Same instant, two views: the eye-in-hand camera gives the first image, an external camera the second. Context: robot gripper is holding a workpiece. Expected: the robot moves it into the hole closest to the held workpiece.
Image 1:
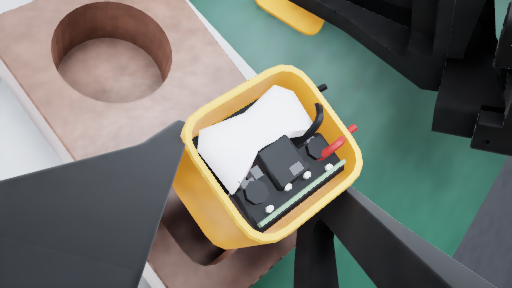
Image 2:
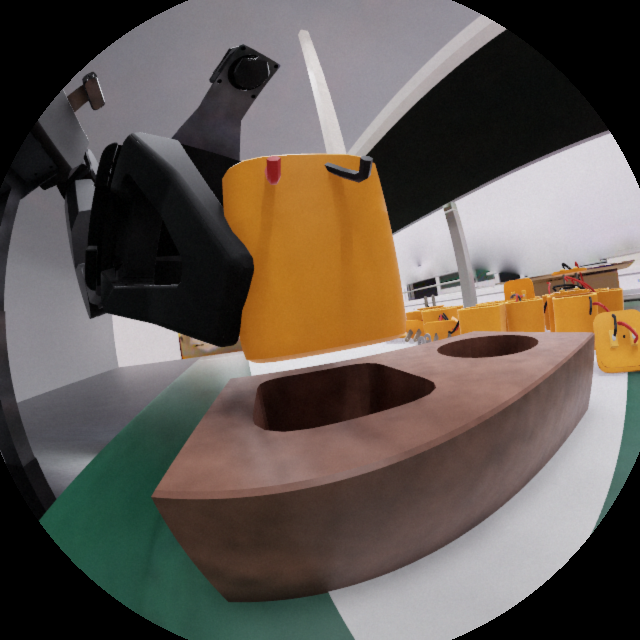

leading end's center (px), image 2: (320, 347)
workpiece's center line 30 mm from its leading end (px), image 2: (299, 215)
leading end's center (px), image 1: (235, 182)
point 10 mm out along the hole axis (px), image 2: (327, 342)
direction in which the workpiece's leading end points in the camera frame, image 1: [-0.31, 0.30, 0.91]
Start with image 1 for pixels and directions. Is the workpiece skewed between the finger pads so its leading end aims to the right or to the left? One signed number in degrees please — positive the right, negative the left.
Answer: 0
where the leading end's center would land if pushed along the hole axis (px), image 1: (226, 190)
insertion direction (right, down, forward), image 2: [0.14, 0.99, 0.01]
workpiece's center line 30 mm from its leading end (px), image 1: (272, 152)
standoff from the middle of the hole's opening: 0.96 cm
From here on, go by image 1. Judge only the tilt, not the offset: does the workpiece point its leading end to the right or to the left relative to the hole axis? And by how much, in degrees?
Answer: right, 1°
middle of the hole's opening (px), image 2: (333, 386)
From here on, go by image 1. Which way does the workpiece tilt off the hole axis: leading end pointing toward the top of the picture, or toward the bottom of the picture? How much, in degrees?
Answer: up, 2°
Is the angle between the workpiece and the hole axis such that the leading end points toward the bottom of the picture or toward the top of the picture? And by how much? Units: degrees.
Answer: up, 2°
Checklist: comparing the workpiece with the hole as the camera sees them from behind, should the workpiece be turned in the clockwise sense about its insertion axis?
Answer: No
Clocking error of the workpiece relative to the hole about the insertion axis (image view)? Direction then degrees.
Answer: CW 2 deg
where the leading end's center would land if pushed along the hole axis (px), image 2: (326, 390)
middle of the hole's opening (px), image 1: (217, 188)
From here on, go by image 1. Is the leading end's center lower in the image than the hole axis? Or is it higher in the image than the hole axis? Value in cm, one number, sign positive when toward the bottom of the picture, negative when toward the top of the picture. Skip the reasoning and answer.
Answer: 0.04
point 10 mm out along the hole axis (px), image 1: (226, 179)
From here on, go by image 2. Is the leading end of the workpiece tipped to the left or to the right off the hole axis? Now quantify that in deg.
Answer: right, 1°
